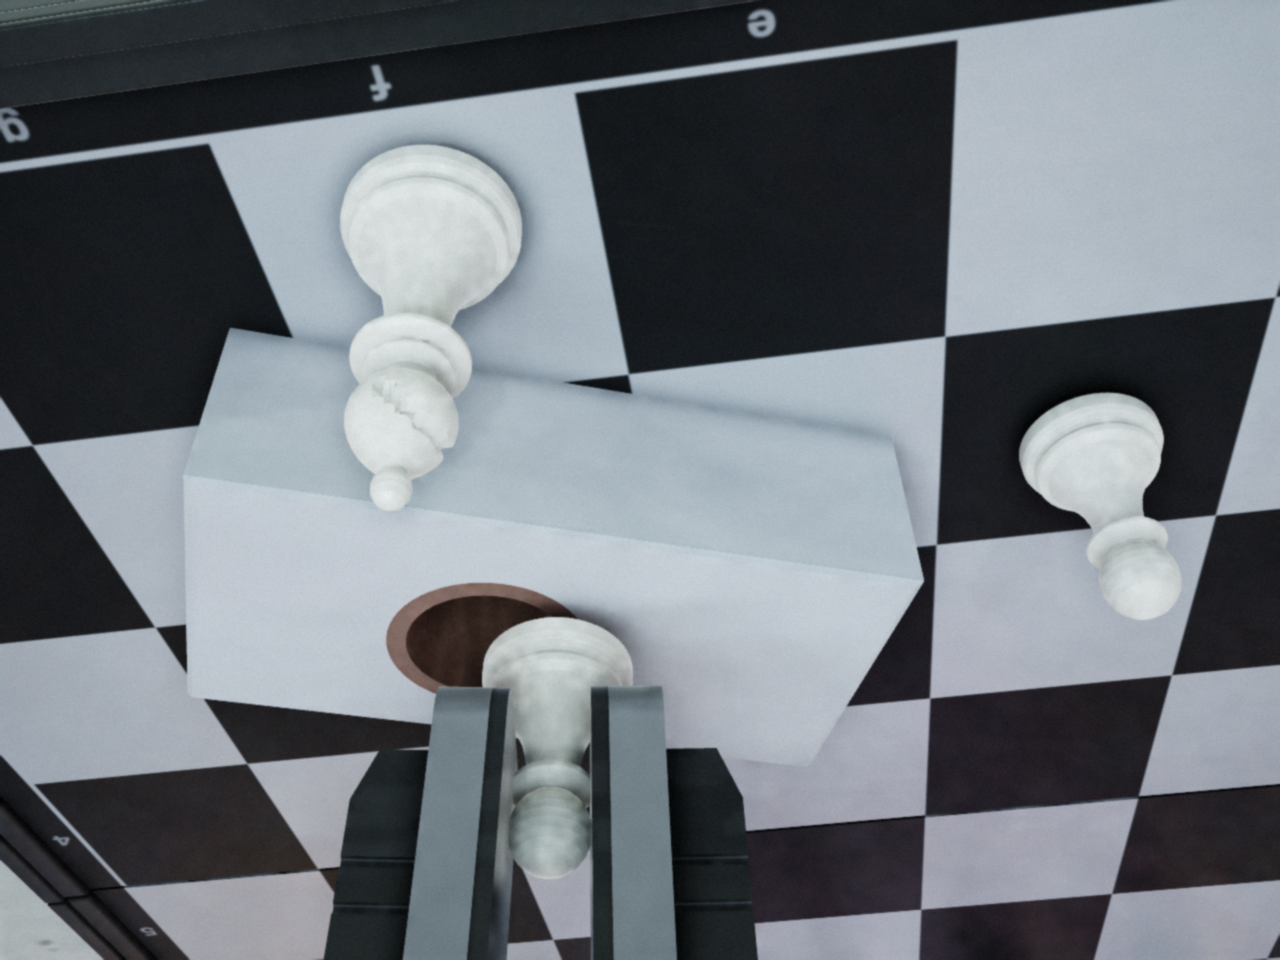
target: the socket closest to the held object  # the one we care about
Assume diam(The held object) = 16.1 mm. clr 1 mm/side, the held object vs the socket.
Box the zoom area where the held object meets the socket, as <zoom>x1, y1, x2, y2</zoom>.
<zoom>300, 490, 770, 960</zoom>
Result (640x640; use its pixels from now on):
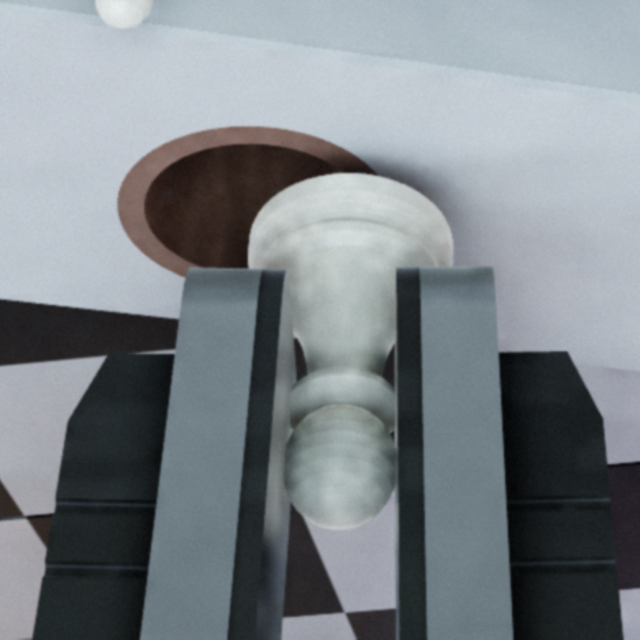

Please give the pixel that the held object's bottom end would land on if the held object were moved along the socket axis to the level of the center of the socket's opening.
[352, 202]

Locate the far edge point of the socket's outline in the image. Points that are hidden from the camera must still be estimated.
[254, 277]

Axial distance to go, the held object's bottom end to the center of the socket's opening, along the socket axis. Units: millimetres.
3.6 mm

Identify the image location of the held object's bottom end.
[351, 238]

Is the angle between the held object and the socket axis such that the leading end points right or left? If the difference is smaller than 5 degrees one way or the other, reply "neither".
neither

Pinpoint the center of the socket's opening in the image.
[256, 213]

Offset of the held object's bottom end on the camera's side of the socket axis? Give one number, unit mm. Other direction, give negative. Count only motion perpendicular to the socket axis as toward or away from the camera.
+2.1

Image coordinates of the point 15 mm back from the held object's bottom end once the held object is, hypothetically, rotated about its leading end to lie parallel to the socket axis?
[347, 404]

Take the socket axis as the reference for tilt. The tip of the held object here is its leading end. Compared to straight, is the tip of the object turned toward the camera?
No

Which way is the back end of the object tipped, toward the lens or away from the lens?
Toward the lens
